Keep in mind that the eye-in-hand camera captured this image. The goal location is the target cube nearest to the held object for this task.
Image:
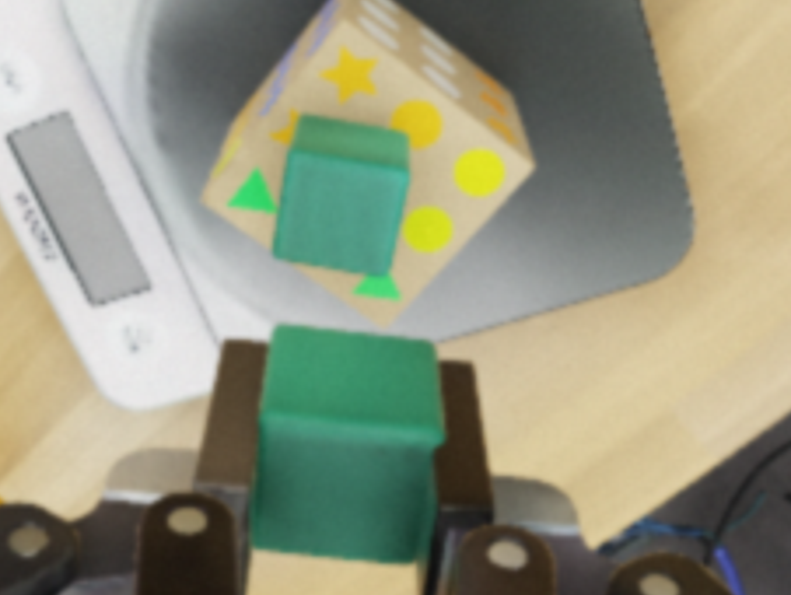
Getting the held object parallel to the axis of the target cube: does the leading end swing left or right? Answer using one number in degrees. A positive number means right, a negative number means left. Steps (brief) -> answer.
Leading end at (345, 394)
20 mm back along its center line: (342, 473)
If it were straight, that would be at (339, 471)
The difference has a component of 3.8 px right
At about 6.93 px/mm, that's 3.8 / 6.93 = 0.5 mm
Its rear end leans asin(0.5 / 20) = 1° that way, so its leading end points left
Answer: 1
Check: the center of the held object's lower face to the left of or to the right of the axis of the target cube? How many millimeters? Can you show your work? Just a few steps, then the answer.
Leading end at (345, 394), target cube at (339, 217)
Gap along the axis ≈ 59.5 mm
Pushed straight on, it lands at (357, 236)
Its miss has a component of 20.2 px right
Scale that way ≈ 4.82 px/mm
Offset = 20.2 / 4.82 = 4.2 mm
Answer: Right, 4.2 mm
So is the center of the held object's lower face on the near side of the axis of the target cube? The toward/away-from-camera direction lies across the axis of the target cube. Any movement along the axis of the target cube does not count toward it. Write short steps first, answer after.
Leading end at (345, 394), target cube at (339, 217)
Gap along the axis ≈ 59.5 mm
Pushed straight on, it lands at (357, 236)
Its miss has a component of 16.6 px to the far side
Scale that way ≈ 4.38 px/mm
Offset = 16.6 / 4.38 = 3.8 mm
Answer: No
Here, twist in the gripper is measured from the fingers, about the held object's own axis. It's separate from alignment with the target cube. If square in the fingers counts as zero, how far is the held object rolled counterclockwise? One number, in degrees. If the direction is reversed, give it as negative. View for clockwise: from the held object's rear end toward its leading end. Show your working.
Across its leading end, its midline runs from (265, 385) to (424, 403)
Square in the fingers, that would run from (265, 387) to (424, 401)
So it's rolled about 2° clockwise
Answer: -2
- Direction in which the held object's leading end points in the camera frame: [0.03, -0.50, 0.86]
